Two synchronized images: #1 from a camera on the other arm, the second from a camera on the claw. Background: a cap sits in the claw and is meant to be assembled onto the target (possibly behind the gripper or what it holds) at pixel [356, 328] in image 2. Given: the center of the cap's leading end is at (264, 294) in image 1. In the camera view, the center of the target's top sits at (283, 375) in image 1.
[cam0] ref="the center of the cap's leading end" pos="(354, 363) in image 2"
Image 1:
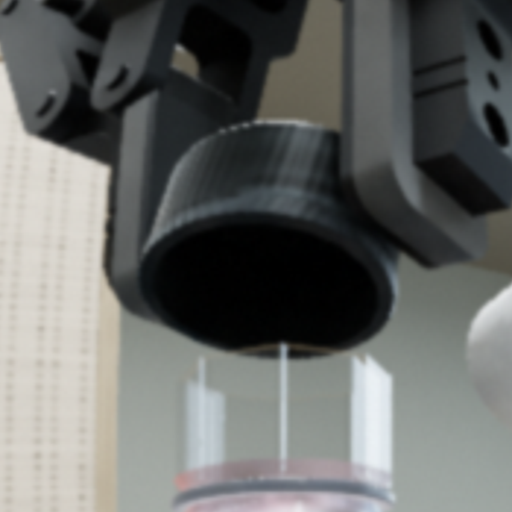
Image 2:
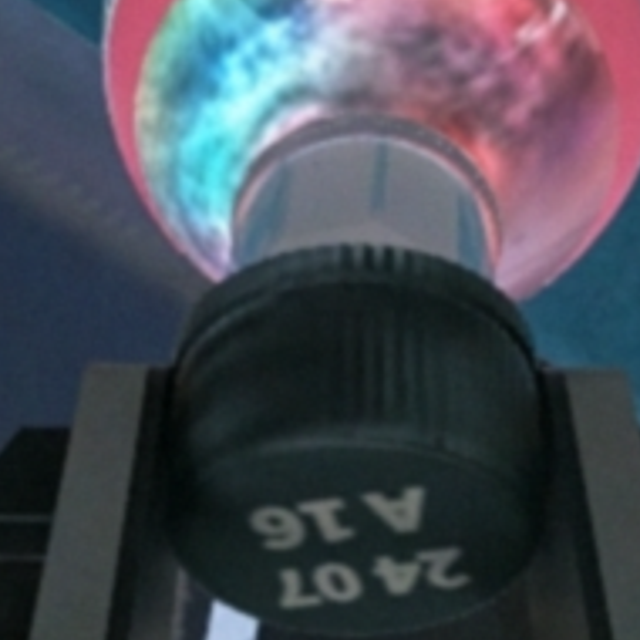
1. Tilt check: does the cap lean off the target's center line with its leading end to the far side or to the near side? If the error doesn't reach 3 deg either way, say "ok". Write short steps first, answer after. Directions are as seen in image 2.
Leading end at (354, 363)
10 mm back along its center line: (354, 459)
If it were straight, that would be at (347, 433)
The difference has a component of 28.3 px to the far side
At about 9.76 px/mm, that's 28.3 / 9.76 = 2.9 mm
Its back end leans asin(2.9 / 10) = 17° that way, so its leading end points to the near side
Final answer: Near side

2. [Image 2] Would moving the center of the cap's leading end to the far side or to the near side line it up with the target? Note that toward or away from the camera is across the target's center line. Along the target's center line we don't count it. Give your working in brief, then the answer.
Image 2: leading end at (354, 363), target at (356, 328)
Image 1: leading end at (264, 294), target at (283, 375)
Let g be the gap along the axis, d the offset away from image 2's camera, and s the offset to the right in image 2
s ≈ 0.1 mm
In image 2 it looks 3.0 mm out along the axis: 0.55 g + 0.83 d = 3.0
In image 1 it looks 10.8 mm out along the axis: 0.96 g - 0.21 d - 0.2 s = 10.8
Solving: g = 10.5 mm, d = -3.4 mm
Final answer: Far side
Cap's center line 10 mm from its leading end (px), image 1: (277, 238)
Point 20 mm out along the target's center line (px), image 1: (286, 237)
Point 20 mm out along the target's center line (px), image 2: (342, 462)
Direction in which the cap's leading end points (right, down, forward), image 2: [0.00, -0.78, 0.63]
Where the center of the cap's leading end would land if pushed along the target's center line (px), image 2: (361, 297)
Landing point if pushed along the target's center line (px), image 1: (263, 370)
